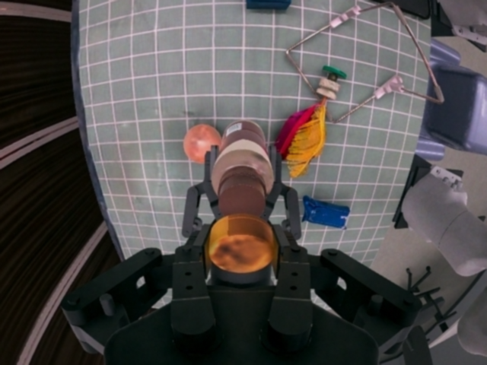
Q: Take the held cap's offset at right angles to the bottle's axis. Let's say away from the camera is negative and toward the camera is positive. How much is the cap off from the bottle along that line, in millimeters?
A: -6 mm
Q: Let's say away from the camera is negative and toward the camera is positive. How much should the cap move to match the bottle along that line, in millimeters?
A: +6 mm
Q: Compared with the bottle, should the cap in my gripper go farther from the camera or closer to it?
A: It should go closer to the camera.
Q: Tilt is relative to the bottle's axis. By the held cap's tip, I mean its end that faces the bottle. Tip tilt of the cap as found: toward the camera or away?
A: As found, the tip is tilted 7° toward the camera.
